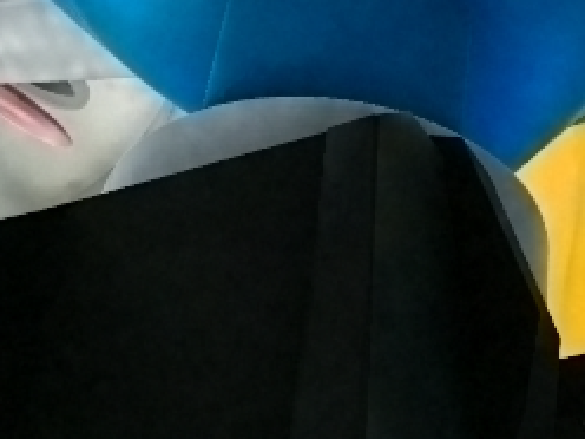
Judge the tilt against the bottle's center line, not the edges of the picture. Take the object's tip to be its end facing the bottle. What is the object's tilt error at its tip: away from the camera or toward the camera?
The tip is off by 11° toward the camera.
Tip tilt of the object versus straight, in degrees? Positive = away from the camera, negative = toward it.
-11°
